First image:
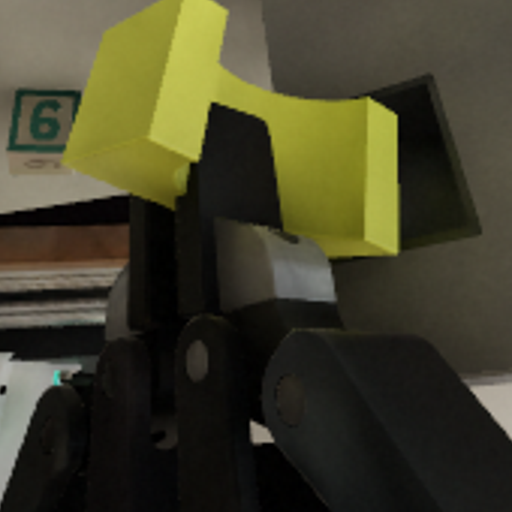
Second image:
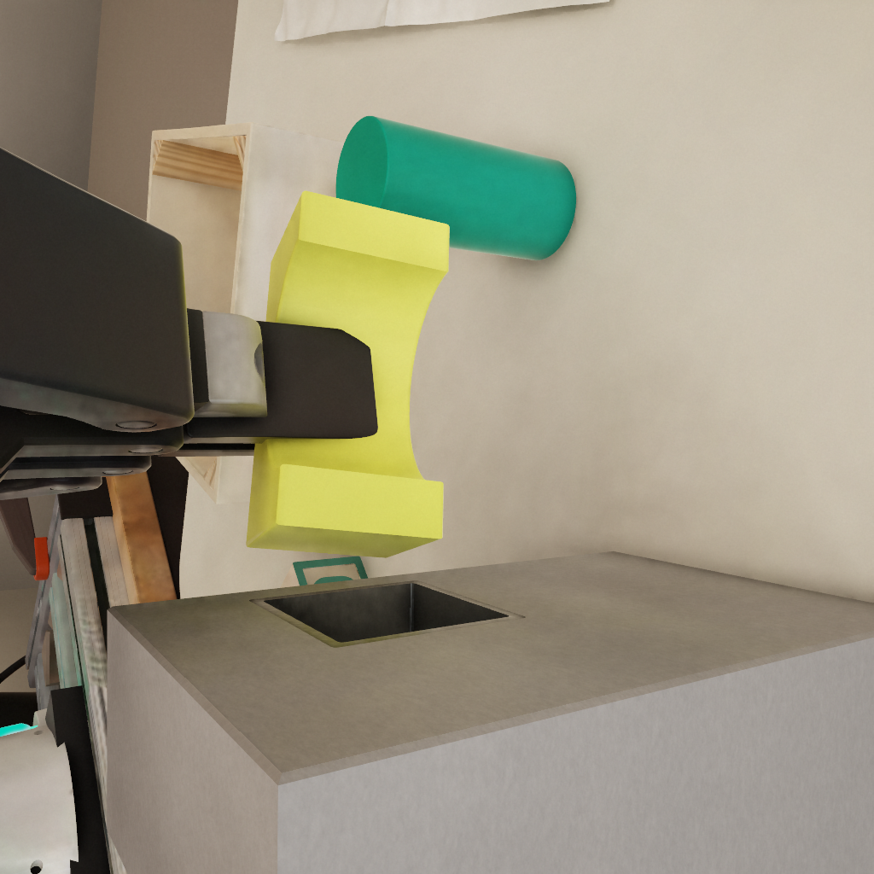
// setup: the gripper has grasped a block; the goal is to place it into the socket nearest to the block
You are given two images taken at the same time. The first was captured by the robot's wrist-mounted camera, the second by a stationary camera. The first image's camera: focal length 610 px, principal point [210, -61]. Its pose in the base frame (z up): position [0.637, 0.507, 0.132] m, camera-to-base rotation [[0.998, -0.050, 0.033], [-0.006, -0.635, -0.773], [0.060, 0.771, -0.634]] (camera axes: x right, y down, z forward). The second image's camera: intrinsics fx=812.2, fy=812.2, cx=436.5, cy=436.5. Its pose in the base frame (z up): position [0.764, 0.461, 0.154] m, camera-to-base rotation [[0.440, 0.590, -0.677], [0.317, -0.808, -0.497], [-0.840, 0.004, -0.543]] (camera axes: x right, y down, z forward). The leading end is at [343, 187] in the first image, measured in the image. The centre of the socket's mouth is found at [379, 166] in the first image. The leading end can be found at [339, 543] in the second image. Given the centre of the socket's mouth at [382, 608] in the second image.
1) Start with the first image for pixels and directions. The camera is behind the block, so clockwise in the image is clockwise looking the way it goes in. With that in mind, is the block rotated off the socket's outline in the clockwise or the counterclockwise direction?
It's rotated off in the clockwise direction.

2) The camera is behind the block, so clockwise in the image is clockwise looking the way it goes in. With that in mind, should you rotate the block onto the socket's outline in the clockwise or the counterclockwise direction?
Rotate it in the counterclockwise direction.

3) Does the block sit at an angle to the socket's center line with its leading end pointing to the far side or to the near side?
near side

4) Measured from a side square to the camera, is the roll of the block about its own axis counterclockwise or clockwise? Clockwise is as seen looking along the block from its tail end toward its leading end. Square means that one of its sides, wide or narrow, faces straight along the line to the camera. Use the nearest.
counterclockwise

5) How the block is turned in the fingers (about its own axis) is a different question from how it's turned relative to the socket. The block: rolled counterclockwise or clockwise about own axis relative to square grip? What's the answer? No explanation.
clockwise

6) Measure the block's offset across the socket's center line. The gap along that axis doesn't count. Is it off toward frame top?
No
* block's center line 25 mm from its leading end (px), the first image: [263, 146]
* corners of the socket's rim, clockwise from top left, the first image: [307, 119], [426, 82], [470, 226], [330, 255]
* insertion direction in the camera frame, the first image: [0.57, 0.49, 0.65]
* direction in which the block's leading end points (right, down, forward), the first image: [0.76, 0.51, 0.42]
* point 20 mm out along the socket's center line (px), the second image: [383, 497]
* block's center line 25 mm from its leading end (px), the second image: [346, 411]
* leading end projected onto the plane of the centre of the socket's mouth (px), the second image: [338, 606]
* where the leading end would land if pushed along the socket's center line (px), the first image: [364, 198]
